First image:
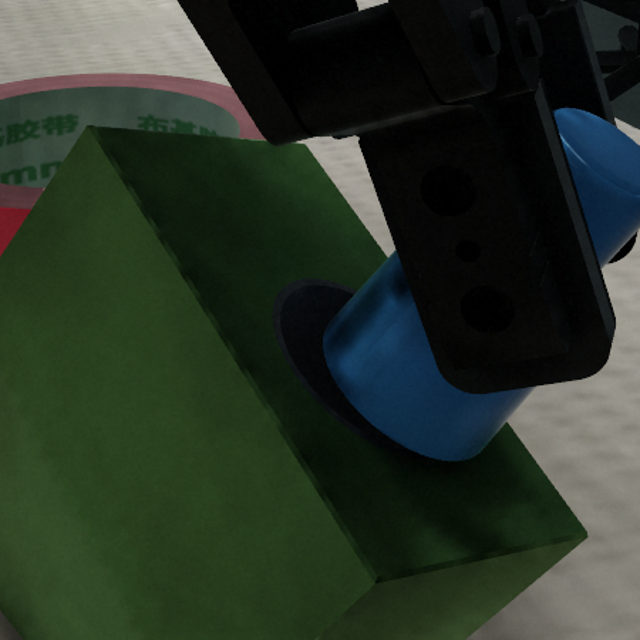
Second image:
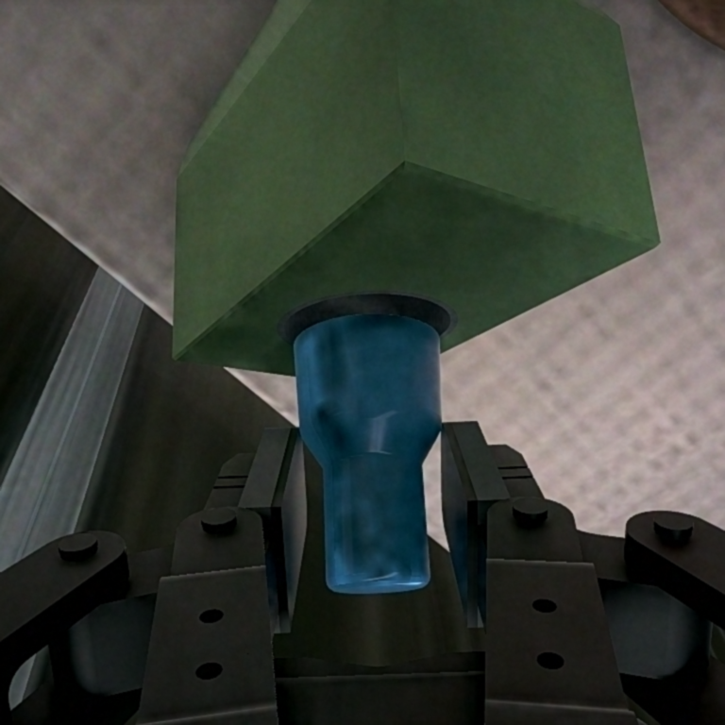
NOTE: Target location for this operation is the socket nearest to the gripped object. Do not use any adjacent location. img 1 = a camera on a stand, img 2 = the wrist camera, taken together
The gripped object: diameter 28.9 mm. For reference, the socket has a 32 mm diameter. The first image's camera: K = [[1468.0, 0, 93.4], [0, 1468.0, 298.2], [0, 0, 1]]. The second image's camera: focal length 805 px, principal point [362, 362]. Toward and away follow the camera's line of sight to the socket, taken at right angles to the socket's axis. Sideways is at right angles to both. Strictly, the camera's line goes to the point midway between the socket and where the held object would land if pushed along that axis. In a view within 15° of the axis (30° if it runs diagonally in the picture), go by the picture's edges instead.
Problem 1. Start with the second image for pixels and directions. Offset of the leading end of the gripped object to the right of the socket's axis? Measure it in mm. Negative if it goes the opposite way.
-0.3

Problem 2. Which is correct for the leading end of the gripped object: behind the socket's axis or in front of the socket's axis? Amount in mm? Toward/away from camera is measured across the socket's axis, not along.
behind, 5.7 mm

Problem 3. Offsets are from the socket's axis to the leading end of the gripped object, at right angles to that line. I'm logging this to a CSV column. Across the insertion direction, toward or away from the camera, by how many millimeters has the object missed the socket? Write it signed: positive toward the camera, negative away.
-5.7

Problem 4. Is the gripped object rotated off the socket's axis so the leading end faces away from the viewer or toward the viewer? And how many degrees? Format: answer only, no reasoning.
away, 2°

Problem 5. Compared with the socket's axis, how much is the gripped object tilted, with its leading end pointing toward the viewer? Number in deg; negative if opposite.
-2

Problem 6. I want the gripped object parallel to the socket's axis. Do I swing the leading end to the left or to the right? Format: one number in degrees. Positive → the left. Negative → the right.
0

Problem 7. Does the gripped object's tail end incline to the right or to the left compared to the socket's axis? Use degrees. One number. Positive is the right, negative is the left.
0
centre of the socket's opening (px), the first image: [370, 365]
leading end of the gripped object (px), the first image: [405, 384]
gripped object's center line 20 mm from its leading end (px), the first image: [486, 293]
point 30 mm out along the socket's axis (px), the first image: [499, 227]
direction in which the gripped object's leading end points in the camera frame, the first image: [-0.45, 0.68, 0.58]
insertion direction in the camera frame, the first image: [-0.48, 0.66, 0.58]
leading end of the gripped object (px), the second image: [366, 343]
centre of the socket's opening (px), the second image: [367, 327]
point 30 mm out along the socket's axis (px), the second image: [376, 482]
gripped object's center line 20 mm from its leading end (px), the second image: [371, 440]
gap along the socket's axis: 1.2 mm
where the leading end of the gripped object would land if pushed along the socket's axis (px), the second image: [366, 337]
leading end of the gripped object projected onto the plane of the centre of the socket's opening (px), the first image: [400, 390]
